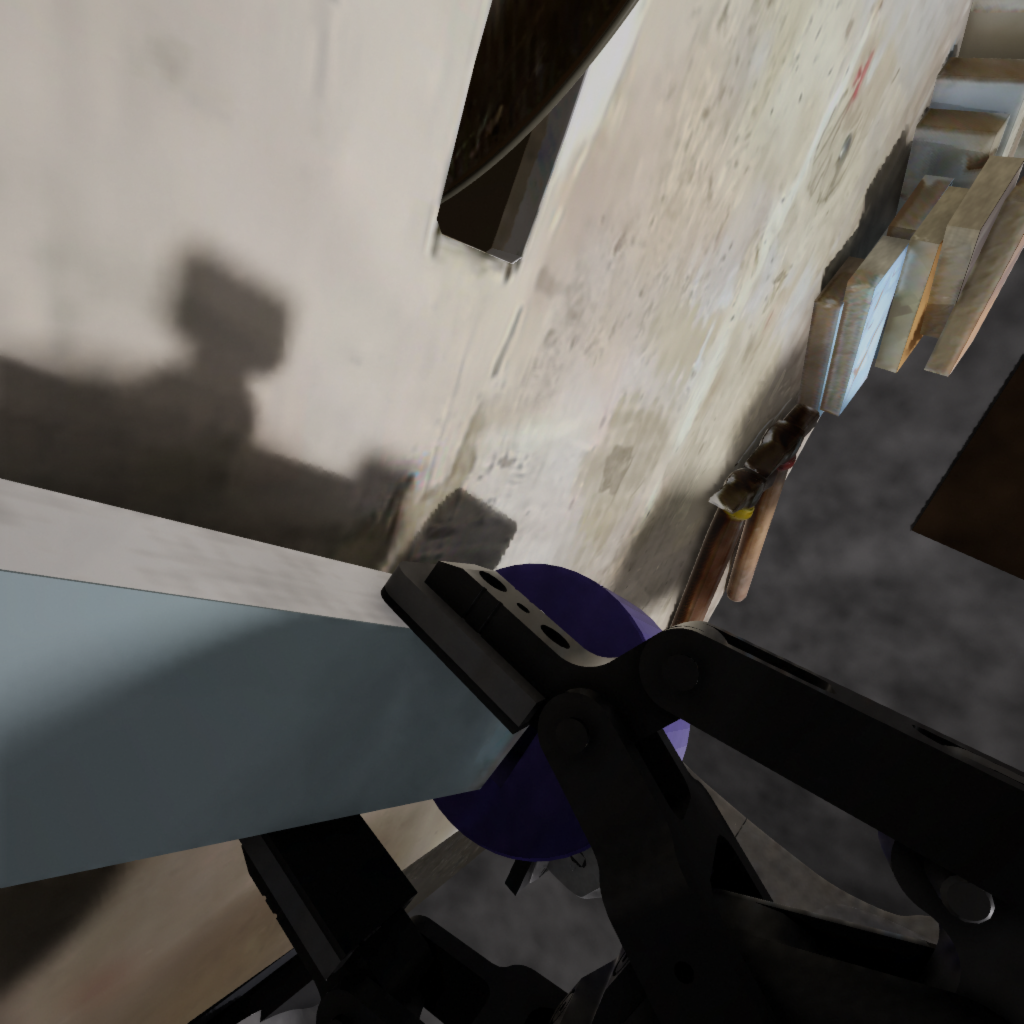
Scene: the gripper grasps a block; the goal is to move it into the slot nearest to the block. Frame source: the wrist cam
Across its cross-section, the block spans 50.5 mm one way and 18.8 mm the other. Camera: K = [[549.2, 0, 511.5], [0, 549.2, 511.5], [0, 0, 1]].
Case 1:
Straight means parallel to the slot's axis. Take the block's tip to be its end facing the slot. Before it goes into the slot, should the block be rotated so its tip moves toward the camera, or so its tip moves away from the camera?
It should be rotated so its tip moves away from the camera.
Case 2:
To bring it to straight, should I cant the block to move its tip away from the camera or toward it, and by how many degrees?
Tip away from the camera, 8°
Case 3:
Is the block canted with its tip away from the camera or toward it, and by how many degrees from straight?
Tip toward the camera, 8°
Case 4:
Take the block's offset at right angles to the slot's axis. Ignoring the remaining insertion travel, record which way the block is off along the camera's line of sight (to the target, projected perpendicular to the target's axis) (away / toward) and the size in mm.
Toward, 13.2 mm
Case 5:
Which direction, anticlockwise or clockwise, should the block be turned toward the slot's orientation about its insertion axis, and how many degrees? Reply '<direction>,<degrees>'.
anticlockwise,6
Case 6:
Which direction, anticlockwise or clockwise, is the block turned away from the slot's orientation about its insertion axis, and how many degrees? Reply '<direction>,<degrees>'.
clockwise,6
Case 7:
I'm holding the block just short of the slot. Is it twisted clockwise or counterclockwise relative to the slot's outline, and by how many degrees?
Clockwise, 6 degrees.
